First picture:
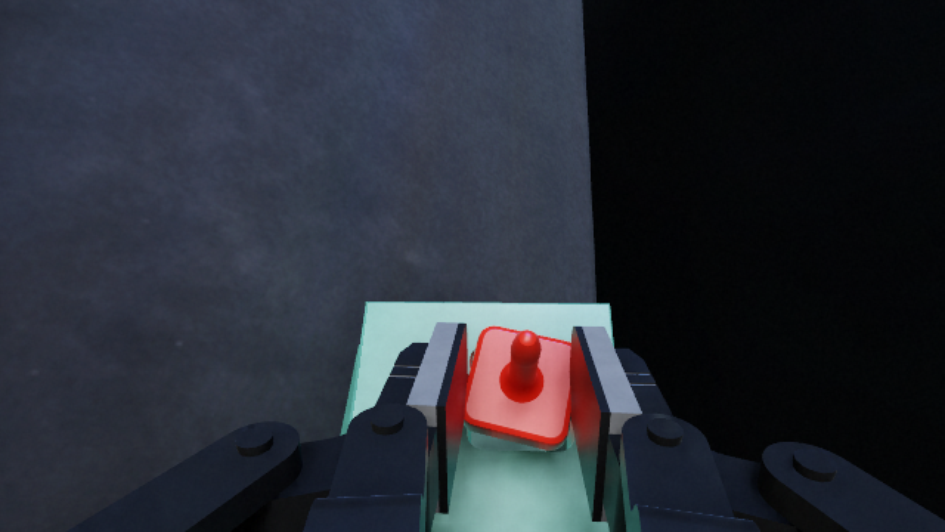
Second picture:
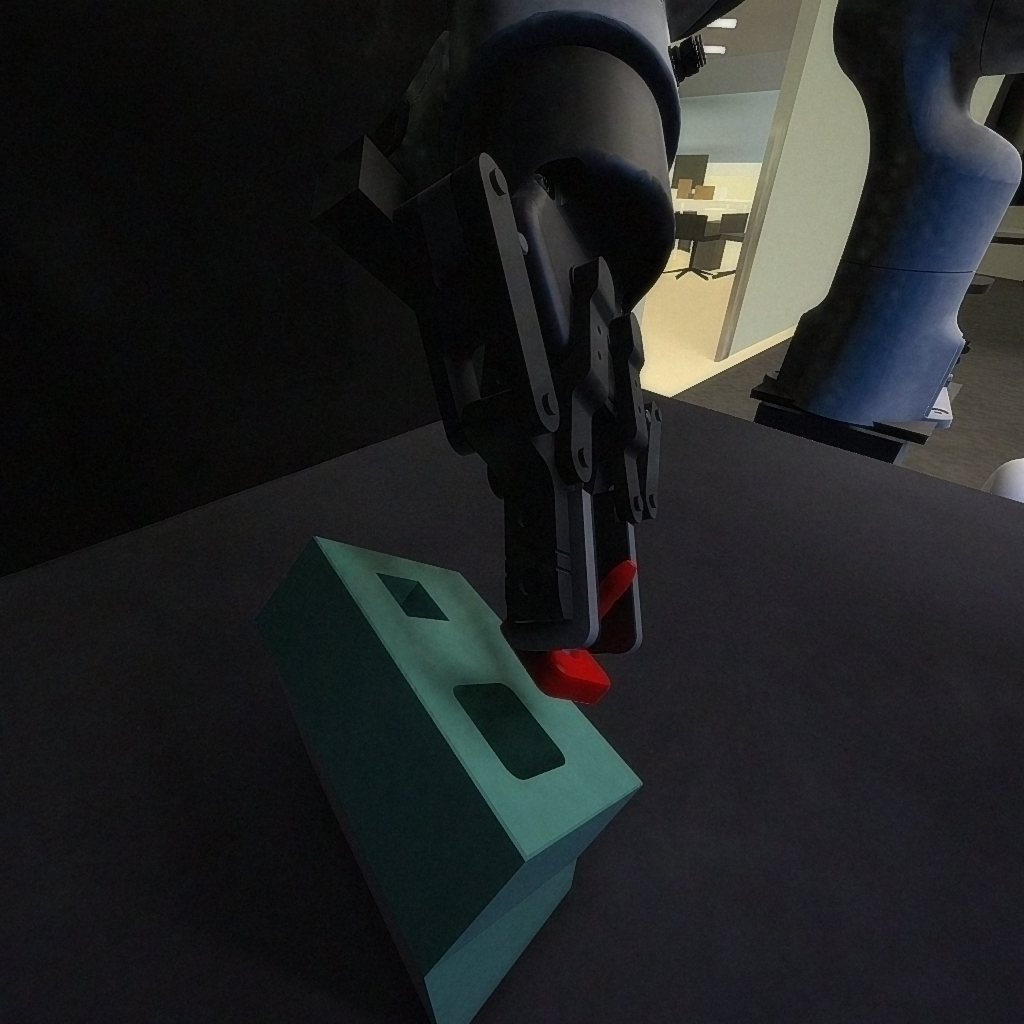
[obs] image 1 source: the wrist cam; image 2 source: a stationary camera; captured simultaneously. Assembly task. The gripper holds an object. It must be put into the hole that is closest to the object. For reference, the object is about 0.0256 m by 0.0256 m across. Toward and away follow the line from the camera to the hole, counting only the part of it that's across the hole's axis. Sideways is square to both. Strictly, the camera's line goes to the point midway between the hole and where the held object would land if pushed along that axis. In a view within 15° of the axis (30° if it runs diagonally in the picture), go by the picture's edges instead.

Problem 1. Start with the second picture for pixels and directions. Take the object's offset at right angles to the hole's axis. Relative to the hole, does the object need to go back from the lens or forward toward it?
Forward toward the lens, 1.5 mm.
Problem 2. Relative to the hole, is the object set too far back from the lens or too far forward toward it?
Too far back from the lens, 1.5 mm.
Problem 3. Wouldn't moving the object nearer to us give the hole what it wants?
Yes
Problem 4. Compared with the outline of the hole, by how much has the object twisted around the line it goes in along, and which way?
Clockwise, 12°.
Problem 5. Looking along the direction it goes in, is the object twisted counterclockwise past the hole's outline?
No.
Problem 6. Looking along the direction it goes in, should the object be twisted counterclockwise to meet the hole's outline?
Yes.
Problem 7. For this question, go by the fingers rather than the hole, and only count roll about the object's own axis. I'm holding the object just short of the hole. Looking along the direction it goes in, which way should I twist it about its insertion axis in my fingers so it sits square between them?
Counterclockwise
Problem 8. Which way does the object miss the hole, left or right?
left
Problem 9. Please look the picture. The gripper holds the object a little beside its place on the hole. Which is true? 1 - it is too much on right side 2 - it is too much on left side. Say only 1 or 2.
2
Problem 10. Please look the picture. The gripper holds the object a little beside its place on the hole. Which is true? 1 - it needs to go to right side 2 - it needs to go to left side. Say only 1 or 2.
1
